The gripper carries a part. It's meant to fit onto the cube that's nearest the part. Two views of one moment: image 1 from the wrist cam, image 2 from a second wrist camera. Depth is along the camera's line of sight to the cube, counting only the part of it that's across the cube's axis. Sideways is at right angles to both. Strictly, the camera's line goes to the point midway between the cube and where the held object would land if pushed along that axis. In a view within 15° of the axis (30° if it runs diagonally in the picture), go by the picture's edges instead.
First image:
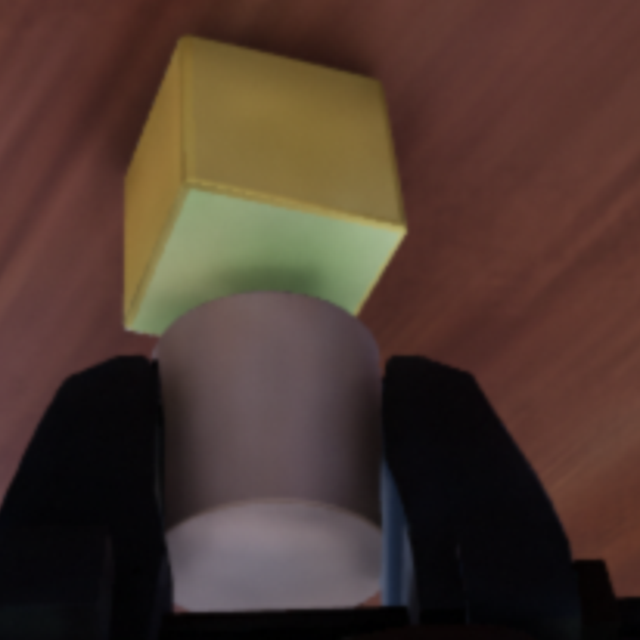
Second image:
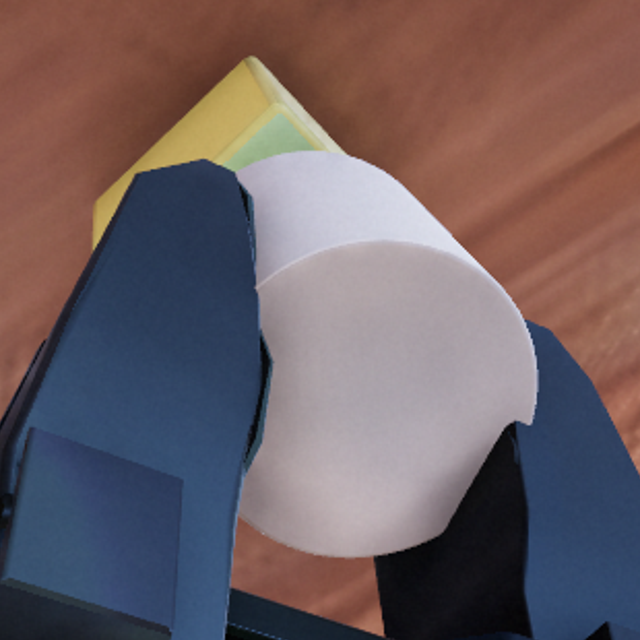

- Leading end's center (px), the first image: (265, 363)
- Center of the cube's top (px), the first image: (261, 281)
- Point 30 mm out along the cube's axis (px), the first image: (275, 470)
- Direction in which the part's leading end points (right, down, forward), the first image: [-0.05, -0.85, 0.53]
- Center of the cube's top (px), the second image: (274, 283)
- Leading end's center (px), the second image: (304, 287)
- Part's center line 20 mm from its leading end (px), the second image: (344, 360)
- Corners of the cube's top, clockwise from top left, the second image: (84, 281), (280, 95), (456, 285), (268, 451)
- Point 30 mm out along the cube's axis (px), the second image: (314, 392)
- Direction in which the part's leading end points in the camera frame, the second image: [-0.16, -0.37, 0.91]
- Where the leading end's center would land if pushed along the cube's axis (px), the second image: (290, 255)
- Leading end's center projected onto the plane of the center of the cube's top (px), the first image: (260, 300)

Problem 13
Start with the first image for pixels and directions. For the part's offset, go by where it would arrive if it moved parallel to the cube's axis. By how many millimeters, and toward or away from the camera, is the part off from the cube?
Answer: 3.7 mm away from the camera.

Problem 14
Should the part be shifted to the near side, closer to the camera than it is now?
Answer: Yes

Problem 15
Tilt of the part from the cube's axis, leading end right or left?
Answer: Right

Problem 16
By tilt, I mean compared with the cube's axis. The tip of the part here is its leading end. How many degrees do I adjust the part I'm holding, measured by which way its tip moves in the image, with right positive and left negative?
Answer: -2°

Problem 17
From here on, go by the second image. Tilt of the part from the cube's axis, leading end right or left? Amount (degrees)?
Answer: 2 deg left

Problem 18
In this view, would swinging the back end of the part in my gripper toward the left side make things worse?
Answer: No
